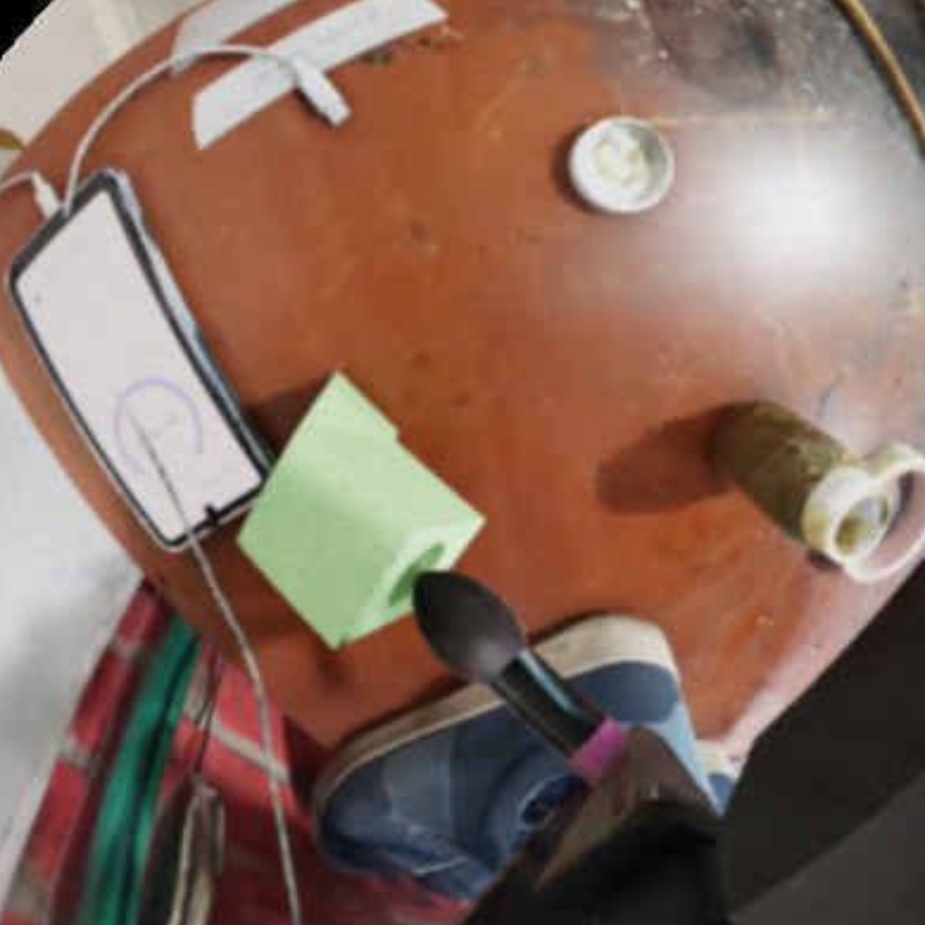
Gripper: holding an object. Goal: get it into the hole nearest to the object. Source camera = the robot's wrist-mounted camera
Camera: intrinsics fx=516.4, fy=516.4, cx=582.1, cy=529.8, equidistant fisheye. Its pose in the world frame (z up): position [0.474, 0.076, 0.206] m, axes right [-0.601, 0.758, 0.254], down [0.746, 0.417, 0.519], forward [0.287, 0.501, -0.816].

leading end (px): (420, 577)
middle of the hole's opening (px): (416, 574)
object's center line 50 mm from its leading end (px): (535, 692)
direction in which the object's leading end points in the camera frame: [-0.74, -0.64, 0.21]
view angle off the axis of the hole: 76.1 degrees
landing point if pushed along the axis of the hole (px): (411, 568)
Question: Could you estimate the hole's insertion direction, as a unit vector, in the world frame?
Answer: [0.00, -0.82, -0.57]
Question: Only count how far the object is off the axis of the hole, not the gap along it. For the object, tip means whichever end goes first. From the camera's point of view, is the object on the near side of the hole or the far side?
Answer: The near side.
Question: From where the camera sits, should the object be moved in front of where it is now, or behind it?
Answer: behind
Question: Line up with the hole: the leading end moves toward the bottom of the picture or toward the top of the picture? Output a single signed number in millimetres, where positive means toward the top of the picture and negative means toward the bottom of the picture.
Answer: -0.3
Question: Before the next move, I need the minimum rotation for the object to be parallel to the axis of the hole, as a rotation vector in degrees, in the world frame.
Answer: [-9, 1, -1]
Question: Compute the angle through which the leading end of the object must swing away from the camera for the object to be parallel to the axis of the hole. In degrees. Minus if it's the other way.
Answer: -8.5
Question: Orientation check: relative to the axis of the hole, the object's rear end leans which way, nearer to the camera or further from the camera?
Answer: nearer
